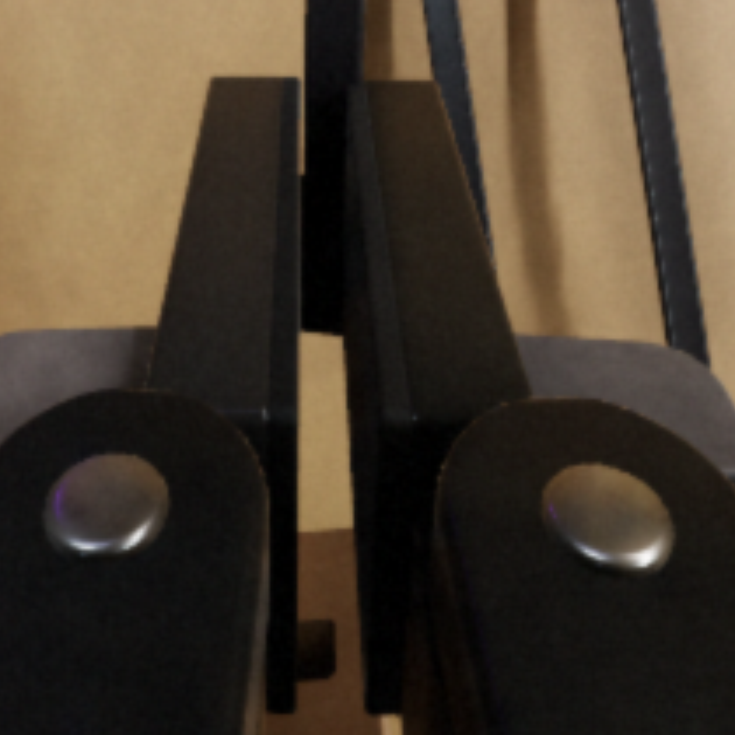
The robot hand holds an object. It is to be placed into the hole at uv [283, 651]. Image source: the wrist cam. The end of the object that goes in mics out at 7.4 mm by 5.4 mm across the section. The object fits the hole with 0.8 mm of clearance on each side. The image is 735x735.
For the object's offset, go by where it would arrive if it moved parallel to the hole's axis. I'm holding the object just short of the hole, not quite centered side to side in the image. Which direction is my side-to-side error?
Rightward.

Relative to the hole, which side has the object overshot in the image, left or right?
Right

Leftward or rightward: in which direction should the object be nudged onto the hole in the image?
Leftward

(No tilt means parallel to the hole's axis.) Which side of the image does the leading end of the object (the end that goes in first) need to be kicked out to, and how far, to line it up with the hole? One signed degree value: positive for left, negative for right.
-5°

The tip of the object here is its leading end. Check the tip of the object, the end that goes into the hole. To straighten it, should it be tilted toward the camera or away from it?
Toward the camera

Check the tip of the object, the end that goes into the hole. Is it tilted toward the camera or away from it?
Away from it

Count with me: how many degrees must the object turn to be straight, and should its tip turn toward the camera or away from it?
9 degrees, toward the camera.

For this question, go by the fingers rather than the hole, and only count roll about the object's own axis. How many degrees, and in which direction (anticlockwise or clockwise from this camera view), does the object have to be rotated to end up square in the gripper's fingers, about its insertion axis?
12°, anticlockwise

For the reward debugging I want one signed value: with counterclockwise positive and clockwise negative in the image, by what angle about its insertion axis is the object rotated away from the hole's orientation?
-12°
